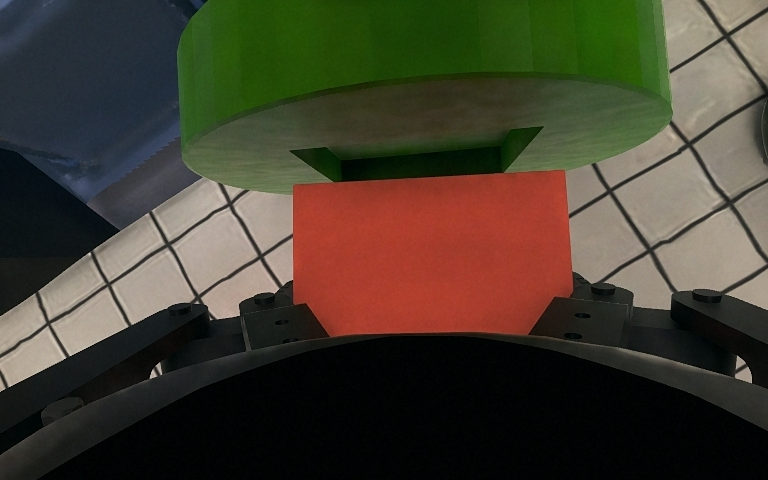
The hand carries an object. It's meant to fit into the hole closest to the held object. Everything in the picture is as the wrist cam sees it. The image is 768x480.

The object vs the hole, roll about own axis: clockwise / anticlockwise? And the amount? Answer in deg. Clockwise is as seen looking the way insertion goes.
1° clockwise
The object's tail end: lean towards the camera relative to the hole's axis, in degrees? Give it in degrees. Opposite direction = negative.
0
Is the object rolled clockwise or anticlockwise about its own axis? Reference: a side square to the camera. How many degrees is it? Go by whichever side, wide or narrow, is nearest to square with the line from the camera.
0°
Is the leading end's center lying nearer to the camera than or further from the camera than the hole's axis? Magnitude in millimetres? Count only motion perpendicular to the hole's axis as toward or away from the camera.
15.8 mm nearer
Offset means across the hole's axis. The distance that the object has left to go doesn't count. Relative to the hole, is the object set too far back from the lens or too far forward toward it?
Too far forward toward the lens, 15.8 mm.
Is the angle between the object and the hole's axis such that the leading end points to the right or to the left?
Right
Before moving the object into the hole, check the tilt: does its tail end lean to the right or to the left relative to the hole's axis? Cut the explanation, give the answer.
Left
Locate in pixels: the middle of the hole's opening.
(417, 164)
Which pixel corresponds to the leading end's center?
(425, 195)
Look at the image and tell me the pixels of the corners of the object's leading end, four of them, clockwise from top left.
(291, 183), (565, 168), (511, 203), (343, 211)
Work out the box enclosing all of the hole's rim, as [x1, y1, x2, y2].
[288, 125, 544, 188]
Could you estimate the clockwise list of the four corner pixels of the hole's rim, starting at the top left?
(288, 150), (544, 125), (502, 174), (341, 188)
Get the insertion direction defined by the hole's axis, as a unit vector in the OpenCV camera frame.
[-0.07, -1.00, 0.04]
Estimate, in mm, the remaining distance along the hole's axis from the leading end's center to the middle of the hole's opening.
13.7 mm
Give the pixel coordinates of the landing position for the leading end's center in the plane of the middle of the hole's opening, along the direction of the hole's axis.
(422, 154)
